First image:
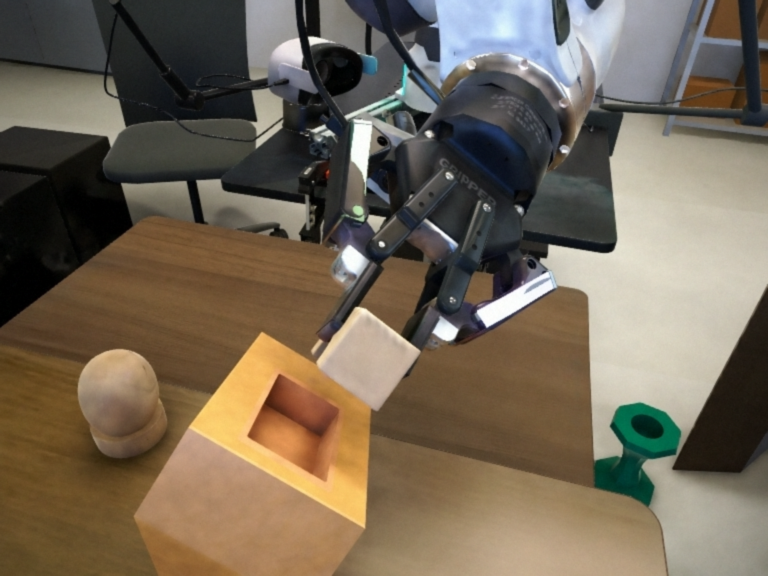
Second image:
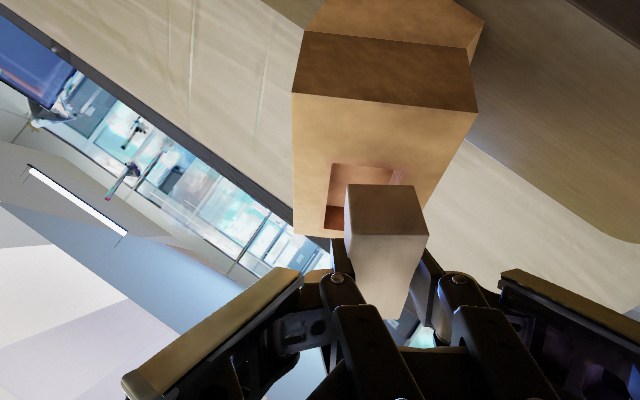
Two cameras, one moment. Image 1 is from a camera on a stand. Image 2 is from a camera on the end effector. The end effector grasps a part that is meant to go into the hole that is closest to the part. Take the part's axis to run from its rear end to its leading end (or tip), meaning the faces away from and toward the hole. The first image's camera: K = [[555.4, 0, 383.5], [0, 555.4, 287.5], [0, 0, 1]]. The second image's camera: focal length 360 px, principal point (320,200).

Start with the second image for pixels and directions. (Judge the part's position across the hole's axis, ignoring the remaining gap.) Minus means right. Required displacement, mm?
7.0 mm

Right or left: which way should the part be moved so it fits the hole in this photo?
left

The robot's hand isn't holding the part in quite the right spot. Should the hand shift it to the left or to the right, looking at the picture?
It should shift it to the left.

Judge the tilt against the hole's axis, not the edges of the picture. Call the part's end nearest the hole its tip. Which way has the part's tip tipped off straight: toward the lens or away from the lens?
Away from the lens, by 15°.

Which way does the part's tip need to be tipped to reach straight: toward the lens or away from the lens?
Toward the lens, by 15°.

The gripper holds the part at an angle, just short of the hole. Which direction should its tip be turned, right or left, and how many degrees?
Right, 8 degrees

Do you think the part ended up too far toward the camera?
Yes

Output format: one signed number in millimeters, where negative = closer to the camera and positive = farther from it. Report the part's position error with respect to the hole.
-9.3
